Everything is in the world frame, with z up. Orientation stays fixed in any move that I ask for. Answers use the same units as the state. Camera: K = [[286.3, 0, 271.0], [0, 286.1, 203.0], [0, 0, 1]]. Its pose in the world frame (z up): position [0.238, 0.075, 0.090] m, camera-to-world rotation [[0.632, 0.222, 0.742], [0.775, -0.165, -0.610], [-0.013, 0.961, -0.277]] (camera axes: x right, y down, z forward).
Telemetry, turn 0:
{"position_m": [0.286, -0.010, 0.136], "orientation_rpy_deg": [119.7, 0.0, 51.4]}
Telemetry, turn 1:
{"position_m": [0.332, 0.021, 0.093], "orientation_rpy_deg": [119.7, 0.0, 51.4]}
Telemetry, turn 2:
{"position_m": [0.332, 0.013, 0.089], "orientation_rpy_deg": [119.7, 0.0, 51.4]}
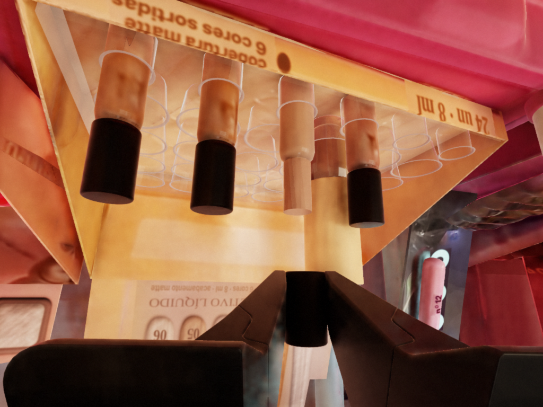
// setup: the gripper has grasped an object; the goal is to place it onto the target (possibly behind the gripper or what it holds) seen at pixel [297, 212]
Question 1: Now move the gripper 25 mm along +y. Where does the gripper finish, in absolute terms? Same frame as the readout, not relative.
[0.332, 0.038, 0.089]
